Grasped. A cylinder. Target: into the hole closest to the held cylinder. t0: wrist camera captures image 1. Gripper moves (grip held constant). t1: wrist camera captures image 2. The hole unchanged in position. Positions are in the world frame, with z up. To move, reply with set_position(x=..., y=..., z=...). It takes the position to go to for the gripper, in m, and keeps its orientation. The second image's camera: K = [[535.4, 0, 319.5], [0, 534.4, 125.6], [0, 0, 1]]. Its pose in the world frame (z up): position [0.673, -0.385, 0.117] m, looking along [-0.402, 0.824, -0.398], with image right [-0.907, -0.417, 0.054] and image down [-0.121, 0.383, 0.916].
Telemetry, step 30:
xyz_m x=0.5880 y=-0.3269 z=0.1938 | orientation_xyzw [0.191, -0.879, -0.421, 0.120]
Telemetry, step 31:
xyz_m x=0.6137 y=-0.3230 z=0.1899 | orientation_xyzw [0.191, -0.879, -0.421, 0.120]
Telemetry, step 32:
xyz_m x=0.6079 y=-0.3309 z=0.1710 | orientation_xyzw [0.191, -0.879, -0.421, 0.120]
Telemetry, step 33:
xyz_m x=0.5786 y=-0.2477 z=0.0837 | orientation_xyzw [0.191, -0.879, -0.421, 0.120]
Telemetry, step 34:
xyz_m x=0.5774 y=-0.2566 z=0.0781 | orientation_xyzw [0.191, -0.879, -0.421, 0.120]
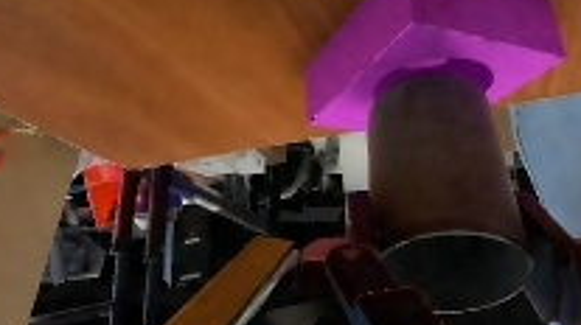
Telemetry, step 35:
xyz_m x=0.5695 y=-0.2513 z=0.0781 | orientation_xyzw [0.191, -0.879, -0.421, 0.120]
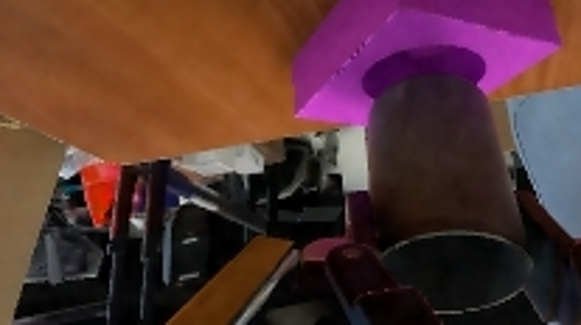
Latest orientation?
[0.191, -0.879, -0.421, 0.120]

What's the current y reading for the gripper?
-0.2513 m

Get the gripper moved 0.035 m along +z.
set_position(x=0.5695, y=-0.2513, z=0.1131)

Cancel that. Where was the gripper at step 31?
x=0.6137 y=-0.3230 z=0.1899
